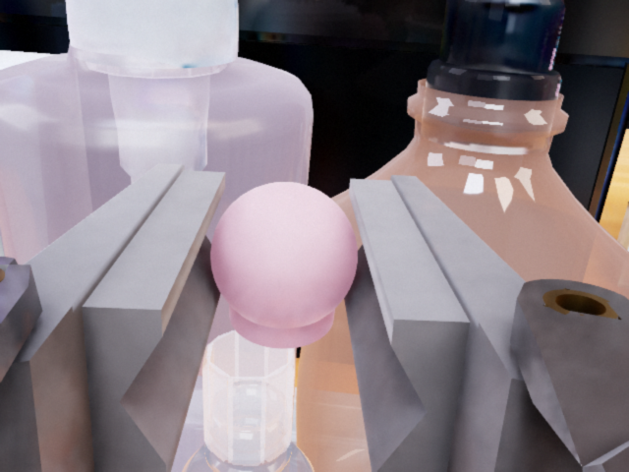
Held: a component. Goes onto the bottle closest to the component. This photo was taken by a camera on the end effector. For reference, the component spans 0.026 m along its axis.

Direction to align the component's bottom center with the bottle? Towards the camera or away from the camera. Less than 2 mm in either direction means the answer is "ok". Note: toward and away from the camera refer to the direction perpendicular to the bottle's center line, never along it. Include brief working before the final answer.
Bottom at (281, 314), bottle at (250, 352)
Gap along the axis ≈ 10.7 mm
Pushed straight on, it lands at (280, 361)
Its miss has a component of 9.1 px towards the camera
Scale that way ≈ 3.16 px/mm
Offset = 9.1 / 3.16 = 2.9 mm
Answer: away
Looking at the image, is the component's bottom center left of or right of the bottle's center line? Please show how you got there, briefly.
Bottom at (281, 314), bottle at (250, 352)
Gap along the axis ≈ 10.7 mm
Pushed straight on, it lands at (280, 361)
Its miss has a component of 30.0 px right
Scale that way ≈ 5.18 px/mm
Offset = 30.0 / 5.18 = 5.8 mm
Answer: right
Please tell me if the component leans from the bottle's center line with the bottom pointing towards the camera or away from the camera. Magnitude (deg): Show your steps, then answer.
If it were straight, the component would be seen about 57° from end-on
It's seen about 52° from end-on
Its back end leans 57 - 52 = 5° towards the camera, so its bottom points away from the camera
Answer: 5° away
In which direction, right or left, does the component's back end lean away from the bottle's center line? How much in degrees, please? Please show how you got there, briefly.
Bottom at (281, 314)
20 mm back along its center line: (286, 220)
If it were straight, that would be at (285, 215)
The difference has a component of 0.4 px right
At about 5.92 px/mm, that's 0.4 / 5.92 = 0.1 mm
Its back end leans asin(0.1 / 20) = 0° that way
Answer: 0°
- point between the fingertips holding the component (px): (285, 233)
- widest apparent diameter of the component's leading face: 105 px
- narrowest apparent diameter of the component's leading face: 65 px
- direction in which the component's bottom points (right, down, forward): [-0.06, 0.86, 0.51]
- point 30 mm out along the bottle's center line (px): (252, 211)
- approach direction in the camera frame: [-0.06, 0.90, 0.43]
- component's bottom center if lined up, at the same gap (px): (250, 305)
